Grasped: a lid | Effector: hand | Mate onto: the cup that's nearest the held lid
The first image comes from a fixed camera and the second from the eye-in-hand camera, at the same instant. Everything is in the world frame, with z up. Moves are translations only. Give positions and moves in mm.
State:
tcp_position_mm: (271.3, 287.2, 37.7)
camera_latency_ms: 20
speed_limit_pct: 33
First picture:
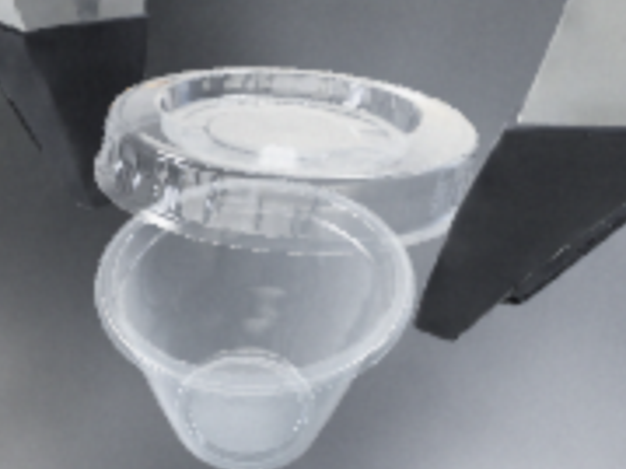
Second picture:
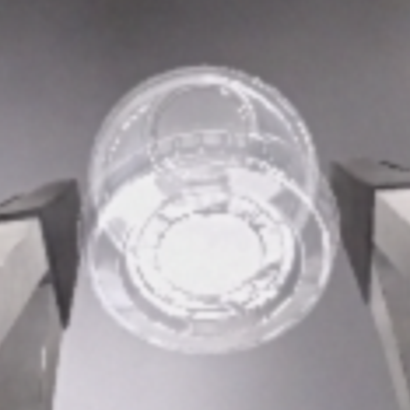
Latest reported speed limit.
33%

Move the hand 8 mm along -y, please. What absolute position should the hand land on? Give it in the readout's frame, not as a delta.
(271.3, 279.2, 37.7)
